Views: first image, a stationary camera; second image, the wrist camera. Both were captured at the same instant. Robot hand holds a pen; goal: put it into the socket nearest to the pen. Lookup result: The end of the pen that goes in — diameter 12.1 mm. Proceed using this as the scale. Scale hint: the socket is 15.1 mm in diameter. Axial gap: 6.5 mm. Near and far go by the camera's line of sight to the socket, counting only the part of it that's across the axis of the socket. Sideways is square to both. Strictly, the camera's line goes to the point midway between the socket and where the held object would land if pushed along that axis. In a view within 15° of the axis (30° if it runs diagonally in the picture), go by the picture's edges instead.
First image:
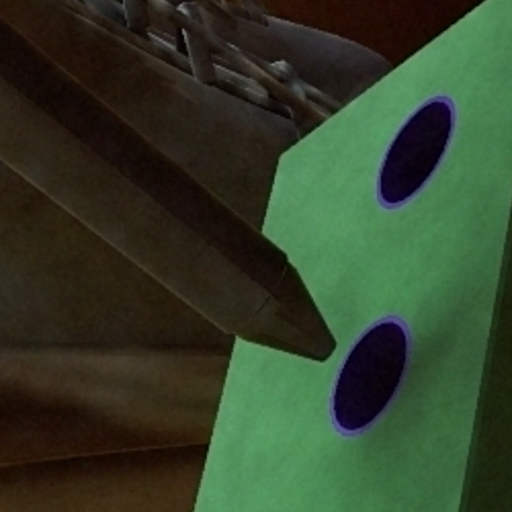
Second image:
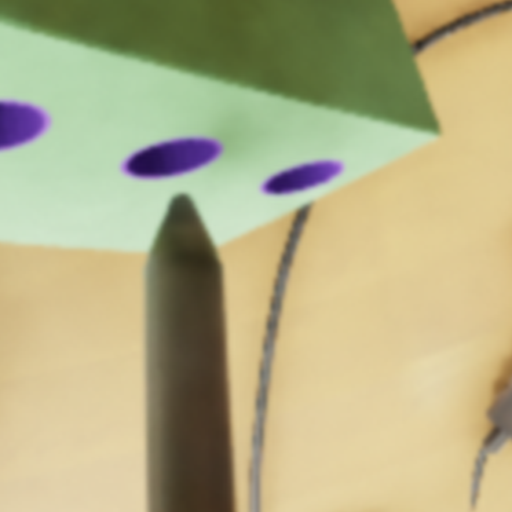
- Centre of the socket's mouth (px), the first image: (369, 375)
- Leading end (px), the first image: (331, 354)
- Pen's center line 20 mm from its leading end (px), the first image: (206, 254)
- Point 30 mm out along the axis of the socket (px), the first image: (167, 273)
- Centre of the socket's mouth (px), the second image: (172, 159)
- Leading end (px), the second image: (181, 195)
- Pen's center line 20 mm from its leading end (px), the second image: (184, 316)
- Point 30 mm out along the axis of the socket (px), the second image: (214, 340)
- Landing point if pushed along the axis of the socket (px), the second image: (173, 158)
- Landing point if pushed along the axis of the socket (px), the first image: (370, 374)
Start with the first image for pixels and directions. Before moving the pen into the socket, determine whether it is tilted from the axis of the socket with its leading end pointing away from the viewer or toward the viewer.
Toward
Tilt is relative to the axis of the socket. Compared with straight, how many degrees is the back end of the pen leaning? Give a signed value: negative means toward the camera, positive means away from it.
+8.3°
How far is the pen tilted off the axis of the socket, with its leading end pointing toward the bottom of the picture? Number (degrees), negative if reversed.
11.1
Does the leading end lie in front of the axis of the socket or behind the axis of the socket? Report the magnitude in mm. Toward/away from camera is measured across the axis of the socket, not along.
0.3 mm in front
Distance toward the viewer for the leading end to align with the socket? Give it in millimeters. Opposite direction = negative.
-0.3
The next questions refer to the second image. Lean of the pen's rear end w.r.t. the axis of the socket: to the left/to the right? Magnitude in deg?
10.4° left
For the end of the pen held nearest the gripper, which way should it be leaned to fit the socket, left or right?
right
